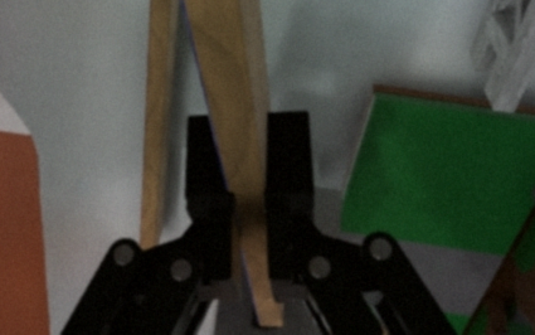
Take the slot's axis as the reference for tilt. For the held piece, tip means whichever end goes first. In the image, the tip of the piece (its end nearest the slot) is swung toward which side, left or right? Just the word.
right
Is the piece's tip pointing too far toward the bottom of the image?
Yes
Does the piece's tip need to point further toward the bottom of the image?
No
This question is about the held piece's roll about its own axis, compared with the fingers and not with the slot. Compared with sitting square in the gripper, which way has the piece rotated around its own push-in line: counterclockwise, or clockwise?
It has rotated clockwise, by 3 degrees.
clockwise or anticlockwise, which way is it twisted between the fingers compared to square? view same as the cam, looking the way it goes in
clockwise
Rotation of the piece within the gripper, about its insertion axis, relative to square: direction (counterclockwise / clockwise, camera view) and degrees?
clockwise, 3°
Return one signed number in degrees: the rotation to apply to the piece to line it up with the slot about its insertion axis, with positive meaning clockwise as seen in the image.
5
